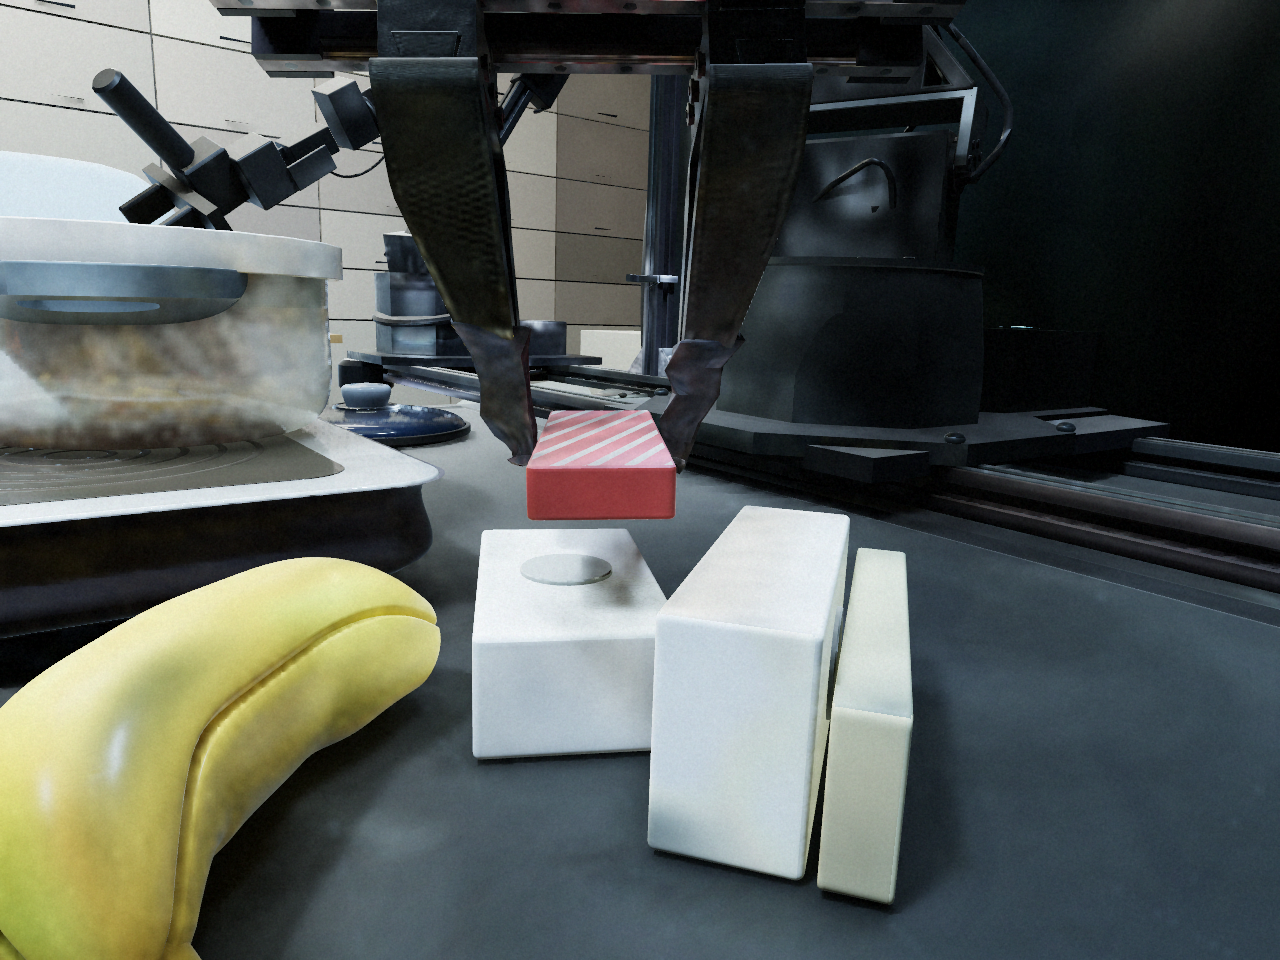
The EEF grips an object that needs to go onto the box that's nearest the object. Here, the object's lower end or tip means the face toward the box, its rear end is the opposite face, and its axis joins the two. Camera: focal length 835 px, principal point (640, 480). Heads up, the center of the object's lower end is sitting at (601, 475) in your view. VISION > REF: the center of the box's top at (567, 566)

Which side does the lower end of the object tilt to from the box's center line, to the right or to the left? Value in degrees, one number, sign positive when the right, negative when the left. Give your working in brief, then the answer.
Lower end at (601, 475)
10 mm back along its center line: (600, 428)
If it were straight, that would be at (602, 428)
The difference has a component of 1.5 px to the left
At about 4.82 px/mm, that's 1.5 / 4.82 = 0.3 mm
Its rear end leans asin(0.3 / 10) = 2° that way, so its lower end points to the right
Answer: 2
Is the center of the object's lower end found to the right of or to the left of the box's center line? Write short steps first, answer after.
Lower end at (601, 475), box at (567, 566)
Gap along the axis ≈ 17.7 mm
Pushed straight on, it lands at (599, 556)
Its miss has a component of 31.4 px to the right
Scale that way ≈ 4.78 px/mm
Offset = 31.4 / 4.78 = 6.6 mm
Answer: right
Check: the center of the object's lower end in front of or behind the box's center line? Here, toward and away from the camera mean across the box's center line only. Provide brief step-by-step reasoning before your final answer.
Lower end at (601, 475), box at (567, 566)
Gap along the axis ≈ 17.7 mm
Pushed straight on, it lands at (599, 556)
Its miss has a component of 10.1 px away from the viewer
Scale that way ≈ 1.4 px/mm
Offset = 10.1 / 1.4 = 7.2 mm
Answer: behind
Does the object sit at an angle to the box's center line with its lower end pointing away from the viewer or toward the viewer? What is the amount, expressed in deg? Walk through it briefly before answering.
Lower end at (601, 475)
10 mm back along its center line: (600, 428)
If it were straight, that would be at (602, 428)
The difference has a component of 0.0 px toward the viewer
At about 0.67 px/mm, that's 0.0 / 0.67 = 0.0 mm
Its rear end leans asin(0.0 / 10) = 0° that way
Answer: 0°
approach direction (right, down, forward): [-0.03, 0.98, 0.20]
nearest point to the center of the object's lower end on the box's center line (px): (568, 482)
